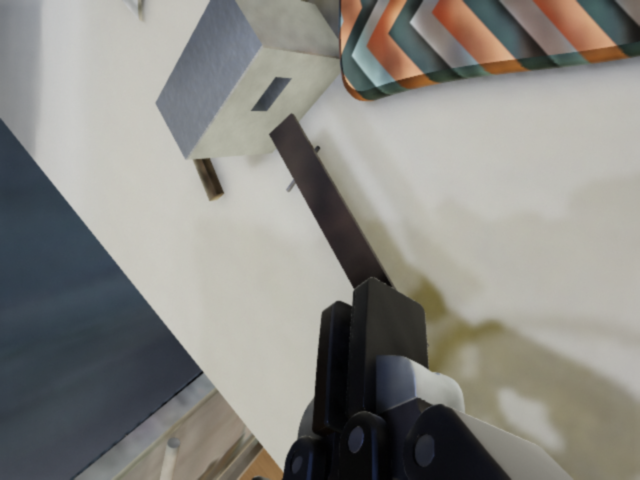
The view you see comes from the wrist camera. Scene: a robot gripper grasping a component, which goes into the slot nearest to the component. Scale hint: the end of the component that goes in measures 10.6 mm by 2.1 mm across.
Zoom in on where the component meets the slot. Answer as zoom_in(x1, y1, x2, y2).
zoom_in(180, 50, 390, 260)
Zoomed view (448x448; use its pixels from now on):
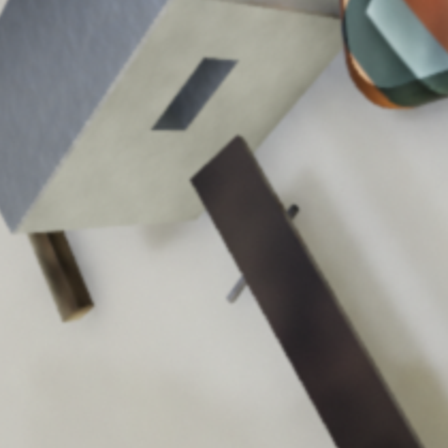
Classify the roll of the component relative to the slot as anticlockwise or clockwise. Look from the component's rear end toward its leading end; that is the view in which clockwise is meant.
Clockwise
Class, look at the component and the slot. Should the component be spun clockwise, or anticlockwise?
anticlockwise
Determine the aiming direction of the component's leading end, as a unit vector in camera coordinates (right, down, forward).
[-0.48, -0.85, 0.23]
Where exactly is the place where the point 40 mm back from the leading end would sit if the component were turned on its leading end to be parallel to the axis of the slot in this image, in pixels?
(344, 373)
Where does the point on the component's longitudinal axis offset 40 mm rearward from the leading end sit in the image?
(340, 374)
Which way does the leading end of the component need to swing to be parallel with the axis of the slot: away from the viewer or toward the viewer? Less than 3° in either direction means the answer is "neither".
neither
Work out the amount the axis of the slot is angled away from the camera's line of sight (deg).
60°
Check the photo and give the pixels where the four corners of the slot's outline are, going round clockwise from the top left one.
(203, 57), (239, 60), (185, 130), (150, 130)
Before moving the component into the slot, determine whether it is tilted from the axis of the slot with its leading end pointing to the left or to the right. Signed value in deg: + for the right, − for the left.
1
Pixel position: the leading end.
(215, 157)
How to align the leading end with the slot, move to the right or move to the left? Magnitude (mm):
Right, 2 mm
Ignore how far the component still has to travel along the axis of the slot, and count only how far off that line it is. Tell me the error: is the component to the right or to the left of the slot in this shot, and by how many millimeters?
To the left, 2 millimeters
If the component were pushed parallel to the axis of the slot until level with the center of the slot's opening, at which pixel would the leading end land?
(183, 104)
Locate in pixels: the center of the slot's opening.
(194, 95)
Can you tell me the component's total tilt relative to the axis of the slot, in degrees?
2°
